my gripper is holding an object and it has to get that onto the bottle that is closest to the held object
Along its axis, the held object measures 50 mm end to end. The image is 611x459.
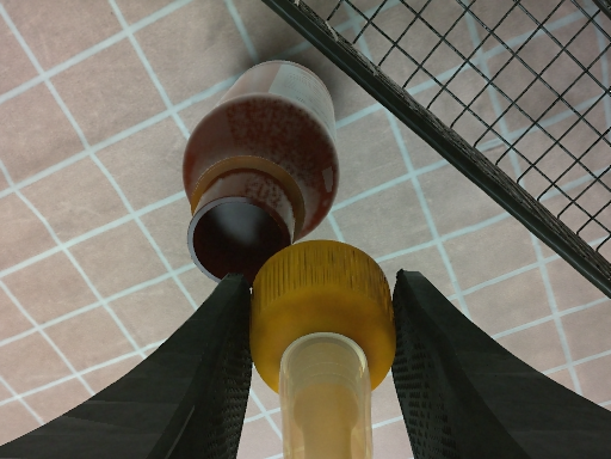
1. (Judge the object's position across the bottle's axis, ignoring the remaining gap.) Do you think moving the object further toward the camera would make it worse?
No
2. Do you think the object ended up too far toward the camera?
No
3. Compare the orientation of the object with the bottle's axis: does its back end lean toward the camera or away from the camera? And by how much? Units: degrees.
1° away
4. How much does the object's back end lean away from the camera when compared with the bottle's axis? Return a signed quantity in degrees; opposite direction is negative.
1
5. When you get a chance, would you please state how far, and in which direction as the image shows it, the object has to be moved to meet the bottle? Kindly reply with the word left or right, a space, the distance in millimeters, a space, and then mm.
left 20 mm
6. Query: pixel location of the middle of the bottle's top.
[238, 244]
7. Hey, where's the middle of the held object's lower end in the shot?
[320, 299]
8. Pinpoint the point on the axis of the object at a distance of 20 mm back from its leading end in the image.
[322, 358]
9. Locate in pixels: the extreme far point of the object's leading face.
[311, 352]
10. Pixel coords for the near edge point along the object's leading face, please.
[331, 238]
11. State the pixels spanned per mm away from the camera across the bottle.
3.8
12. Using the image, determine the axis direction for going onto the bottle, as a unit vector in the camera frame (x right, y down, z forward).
[0.02, -0.44, 0.90]
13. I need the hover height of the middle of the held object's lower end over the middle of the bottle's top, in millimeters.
4
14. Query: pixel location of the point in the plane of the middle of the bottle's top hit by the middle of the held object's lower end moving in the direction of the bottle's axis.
[320, 290]
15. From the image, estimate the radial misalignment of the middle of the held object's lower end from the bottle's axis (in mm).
23
